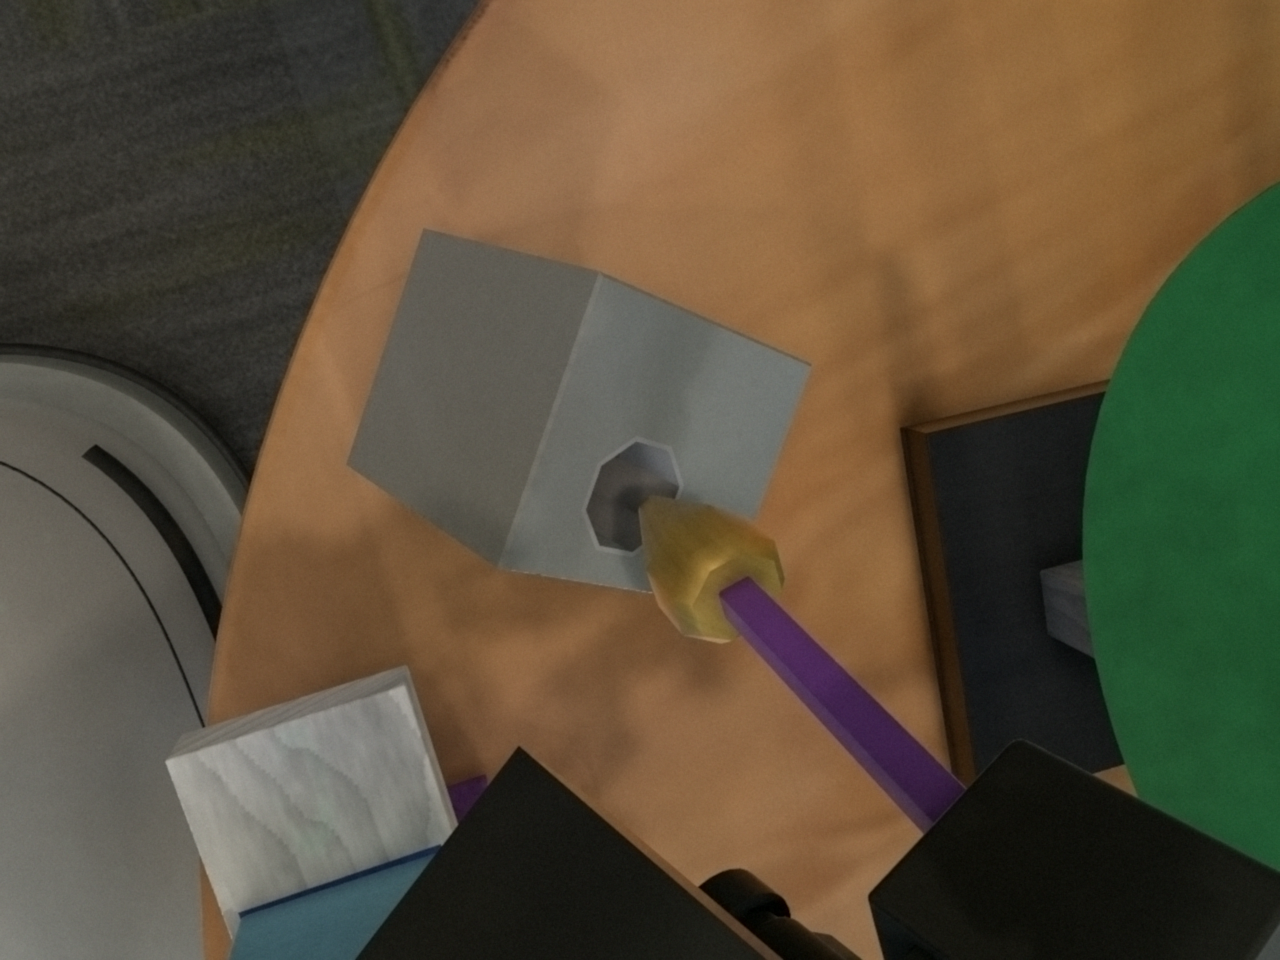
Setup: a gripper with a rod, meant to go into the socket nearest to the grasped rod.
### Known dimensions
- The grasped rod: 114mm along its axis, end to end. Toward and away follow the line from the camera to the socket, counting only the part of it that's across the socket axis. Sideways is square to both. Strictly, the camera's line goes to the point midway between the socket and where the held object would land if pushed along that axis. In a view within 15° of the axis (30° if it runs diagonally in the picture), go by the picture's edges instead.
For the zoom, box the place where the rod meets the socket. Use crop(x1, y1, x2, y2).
crop(590, 360, 1090, 860)
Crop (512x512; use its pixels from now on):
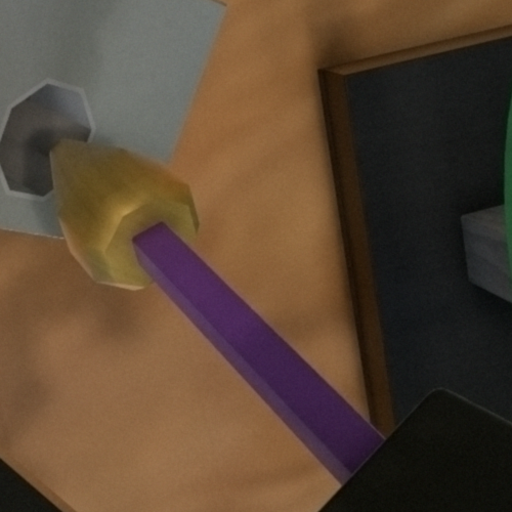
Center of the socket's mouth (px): (45, 141)
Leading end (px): (61, 150)
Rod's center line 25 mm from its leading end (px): (166, 258)
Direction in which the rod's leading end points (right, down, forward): [-0.41, -0.41, 0.81]
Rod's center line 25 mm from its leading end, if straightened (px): (214, 226)
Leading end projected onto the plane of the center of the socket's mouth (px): (47, 143)
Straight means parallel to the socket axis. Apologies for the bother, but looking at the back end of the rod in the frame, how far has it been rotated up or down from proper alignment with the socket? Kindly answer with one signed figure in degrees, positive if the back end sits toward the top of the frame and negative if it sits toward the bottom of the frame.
-11.6°
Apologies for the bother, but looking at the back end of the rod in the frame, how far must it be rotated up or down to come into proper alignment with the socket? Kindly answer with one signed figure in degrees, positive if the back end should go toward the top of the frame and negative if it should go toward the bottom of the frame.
+11.6°
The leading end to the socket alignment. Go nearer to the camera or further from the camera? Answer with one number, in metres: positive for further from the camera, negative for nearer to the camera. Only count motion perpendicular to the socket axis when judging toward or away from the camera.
-0.0005
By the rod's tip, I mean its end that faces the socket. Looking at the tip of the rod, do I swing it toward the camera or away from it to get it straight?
Toward
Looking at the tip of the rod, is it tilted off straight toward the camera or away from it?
Away
